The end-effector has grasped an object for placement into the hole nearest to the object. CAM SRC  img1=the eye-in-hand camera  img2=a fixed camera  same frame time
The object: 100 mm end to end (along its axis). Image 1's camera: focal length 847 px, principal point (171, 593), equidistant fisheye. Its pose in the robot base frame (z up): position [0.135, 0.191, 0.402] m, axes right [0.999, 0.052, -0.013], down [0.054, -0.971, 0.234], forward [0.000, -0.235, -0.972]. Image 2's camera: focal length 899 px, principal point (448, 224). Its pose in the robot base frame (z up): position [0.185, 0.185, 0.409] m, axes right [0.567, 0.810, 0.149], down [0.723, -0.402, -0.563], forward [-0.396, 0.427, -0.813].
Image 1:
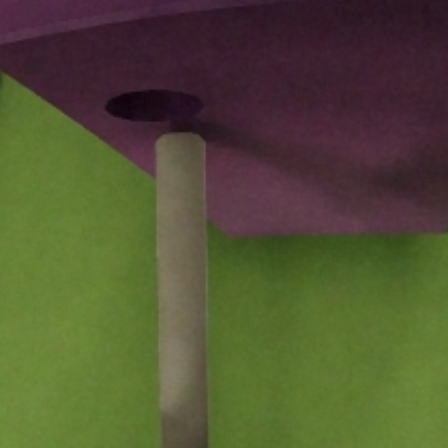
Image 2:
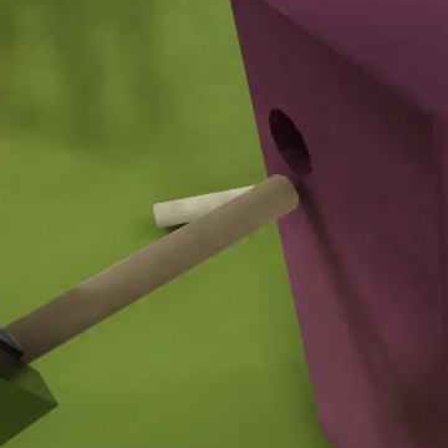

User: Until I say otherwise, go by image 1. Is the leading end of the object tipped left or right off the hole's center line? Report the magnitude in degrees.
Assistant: 0 degrees
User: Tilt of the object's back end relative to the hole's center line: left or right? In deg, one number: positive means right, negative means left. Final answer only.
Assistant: 0
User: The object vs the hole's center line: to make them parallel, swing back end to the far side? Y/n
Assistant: No
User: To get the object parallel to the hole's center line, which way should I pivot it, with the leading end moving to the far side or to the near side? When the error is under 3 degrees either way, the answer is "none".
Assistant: Far side
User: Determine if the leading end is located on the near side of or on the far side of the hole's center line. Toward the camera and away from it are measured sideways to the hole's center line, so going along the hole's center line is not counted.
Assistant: Far side
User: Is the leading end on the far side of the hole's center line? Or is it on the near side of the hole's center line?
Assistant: Far side
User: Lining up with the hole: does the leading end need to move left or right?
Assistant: Left
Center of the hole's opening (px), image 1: (154, 106)
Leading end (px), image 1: (180, 136)
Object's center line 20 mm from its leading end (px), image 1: (183, 362)
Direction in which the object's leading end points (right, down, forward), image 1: [-0.02, -0.95, -0.32]
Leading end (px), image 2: (290, 188)
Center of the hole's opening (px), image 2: (289, 143)
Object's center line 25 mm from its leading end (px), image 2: (72, 313)
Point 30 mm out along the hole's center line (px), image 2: (5, 282)
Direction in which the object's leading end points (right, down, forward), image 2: [0.78, -0.50, 0.38]
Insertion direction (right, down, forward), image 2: [0.77, -0.45, 0.45]
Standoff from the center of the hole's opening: 1.2 mm
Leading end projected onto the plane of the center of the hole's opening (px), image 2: (300, 183)
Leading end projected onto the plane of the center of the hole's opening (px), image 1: (179, 123)
